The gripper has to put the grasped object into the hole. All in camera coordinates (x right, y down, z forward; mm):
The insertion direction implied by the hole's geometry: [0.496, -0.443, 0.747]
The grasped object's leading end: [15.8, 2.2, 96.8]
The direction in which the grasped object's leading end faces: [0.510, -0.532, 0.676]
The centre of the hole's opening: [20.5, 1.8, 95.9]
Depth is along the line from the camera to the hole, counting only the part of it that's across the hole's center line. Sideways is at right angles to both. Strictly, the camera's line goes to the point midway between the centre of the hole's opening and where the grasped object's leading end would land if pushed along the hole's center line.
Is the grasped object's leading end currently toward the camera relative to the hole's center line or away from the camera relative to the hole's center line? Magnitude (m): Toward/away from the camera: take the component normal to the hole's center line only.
0.0026 m away

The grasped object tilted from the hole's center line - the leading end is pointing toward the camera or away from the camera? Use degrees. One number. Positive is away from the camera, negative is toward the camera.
-6.3

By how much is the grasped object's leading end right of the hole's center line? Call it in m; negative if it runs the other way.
-0.0036
